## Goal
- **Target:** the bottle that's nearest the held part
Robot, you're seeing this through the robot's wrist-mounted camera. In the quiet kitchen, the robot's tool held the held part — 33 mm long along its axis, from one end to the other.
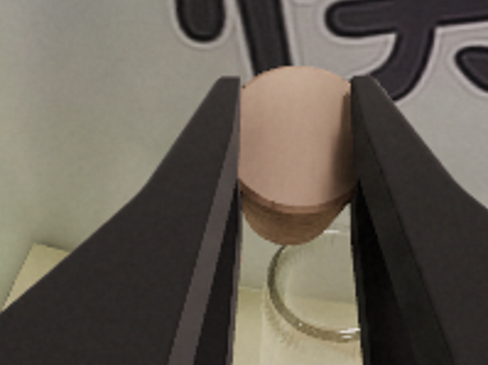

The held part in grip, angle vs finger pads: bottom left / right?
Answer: left
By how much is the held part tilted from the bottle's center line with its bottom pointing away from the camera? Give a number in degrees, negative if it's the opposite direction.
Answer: 19
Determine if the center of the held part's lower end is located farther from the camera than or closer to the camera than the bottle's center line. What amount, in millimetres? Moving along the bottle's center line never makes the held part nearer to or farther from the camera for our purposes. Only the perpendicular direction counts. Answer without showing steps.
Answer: 3.3 mm farther
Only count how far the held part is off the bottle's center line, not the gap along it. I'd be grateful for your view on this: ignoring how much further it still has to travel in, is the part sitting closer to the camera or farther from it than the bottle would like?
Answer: farther
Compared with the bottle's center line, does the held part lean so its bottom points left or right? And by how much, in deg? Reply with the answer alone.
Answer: 3° left
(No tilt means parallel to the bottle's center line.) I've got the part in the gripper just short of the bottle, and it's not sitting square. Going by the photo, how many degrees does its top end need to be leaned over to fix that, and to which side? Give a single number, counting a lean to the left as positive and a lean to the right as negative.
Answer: 3°
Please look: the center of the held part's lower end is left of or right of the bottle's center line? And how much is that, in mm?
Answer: 11.3 mm left
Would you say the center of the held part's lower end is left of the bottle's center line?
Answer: yes
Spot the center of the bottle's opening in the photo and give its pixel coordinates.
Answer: (340, 276)
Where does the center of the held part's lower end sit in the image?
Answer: (288, 202)
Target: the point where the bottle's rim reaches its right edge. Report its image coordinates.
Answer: (397, 282)
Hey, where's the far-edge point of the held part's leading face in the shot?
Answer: (296, 159)
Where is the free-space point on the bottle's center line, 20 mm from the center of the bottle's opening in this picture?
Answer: (351, 220)
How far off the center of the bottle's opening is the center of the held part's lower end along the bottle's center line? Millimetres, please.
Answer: 18.8 mm
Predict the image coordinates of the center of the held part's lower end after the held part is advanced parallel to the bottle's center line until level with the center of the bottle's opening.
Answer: (284, 255)
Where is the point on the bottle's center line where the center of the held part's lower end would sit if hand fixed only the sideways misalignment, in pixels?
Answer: (350, 224)
